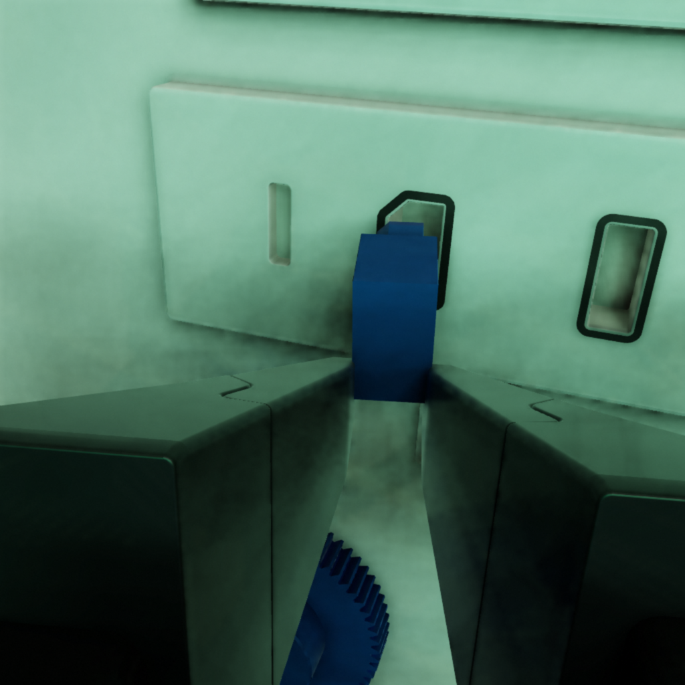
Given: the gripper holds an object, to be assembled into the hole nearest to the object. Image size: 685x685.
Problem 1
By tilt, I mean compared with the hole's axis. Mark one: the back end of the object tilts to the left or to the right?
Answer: right
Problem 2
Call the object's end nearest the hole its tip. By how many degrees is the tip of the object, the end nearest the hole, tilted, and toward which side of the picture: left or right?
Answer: 13° to the left
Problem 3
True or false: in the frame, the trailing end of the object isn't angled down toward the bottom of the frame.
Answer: False
